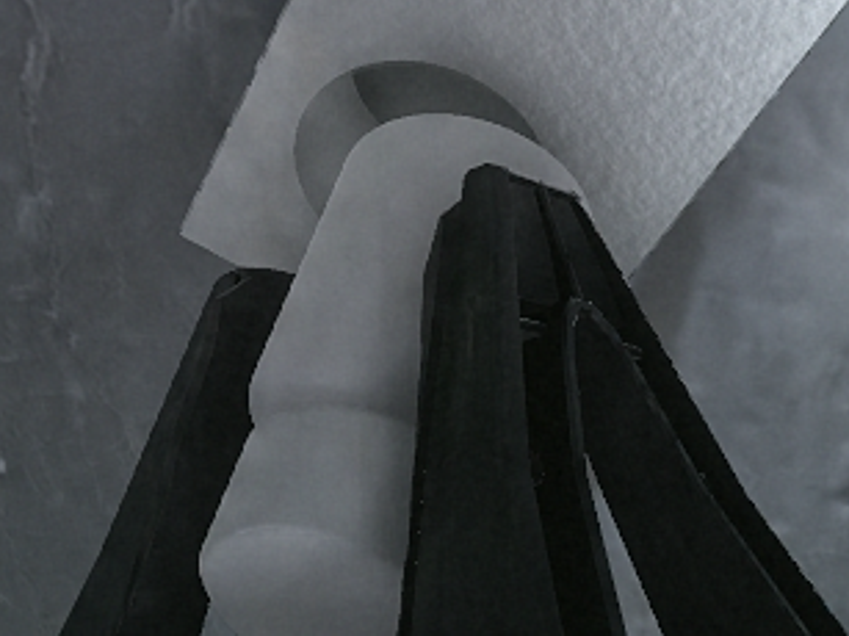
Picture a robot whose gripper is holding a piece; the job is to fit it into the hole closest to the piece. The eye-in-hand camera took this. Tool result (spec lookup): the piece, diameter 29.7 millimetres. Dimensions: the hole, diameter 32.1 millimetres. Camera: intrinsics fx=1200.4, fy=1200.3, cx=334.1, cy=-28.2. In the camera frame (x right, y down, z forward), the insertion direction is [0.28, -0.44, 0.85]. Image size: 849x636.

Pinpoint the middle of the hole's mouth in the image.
(419, 174)
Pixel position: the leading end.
(467, 200)
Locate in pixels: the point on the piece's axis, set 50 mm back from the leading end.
(340, 614)
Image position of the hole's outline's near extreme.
(453, 69)
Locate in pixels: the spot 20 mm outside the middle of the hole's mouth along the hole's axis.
(378, 282)
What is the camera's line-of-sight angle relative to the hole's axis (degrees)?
38 degrees
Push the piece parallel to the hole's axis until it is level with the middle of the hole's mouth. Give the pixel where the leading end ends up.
(474, 177)
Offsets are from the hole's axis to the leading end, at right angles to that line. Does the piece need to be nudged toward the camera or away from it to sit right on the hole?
Away from it
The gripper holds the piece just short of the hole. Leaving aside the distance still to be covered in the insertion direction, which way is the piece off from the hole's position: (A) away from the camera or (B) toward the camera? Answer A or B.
B
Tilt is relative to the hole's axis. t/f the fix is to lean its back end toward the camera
true
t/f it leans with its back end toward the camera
false
